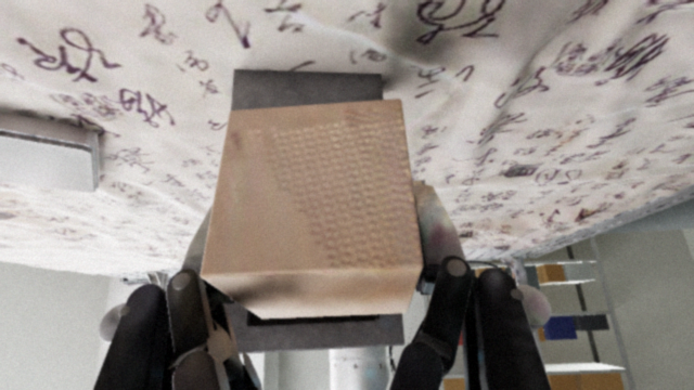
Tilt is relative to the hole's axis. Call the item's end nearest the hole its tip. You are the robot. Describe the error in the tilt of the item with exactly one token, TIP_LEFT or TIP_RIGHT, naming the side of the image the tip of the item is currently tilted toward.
TIP_RIGHT
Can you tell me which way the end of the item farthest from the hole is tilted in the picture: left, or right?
Left
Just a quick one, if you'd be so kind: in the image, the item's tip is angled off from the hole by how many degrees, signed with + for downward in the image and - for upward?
+10°
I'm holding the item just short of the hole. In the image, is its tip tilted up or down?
Down
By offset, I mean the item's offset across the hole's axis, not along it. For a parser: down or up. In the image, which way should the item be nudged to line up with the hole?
down
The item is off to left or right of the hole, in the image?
Right
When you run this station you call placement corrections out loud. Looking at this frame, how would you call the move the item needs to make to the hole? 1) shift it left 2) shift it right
1
